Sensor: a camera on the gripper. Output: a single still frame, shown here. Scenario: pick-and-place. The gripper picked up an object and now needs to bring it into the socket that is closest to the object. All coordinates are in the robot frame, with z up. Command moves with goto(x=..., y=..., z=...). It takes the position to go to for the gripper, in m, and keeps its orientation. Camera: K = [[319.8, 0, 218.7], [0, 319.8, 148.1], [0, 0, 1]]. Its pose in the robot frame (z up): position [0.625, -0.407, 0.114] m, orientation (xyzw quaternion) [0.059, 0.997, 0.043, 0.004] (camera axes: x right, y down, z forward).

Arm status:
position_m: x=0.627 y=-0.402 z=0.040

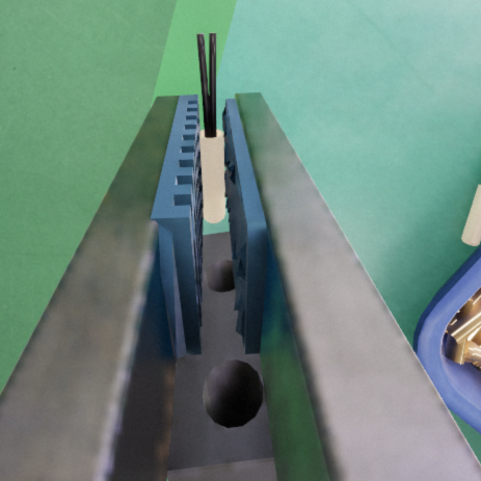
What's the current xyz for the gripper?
x=0.627 y=-0.402 z=0.040
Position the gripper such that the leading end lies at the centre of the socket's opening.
goto(x=0.627, y=-0.384, z=0.034)
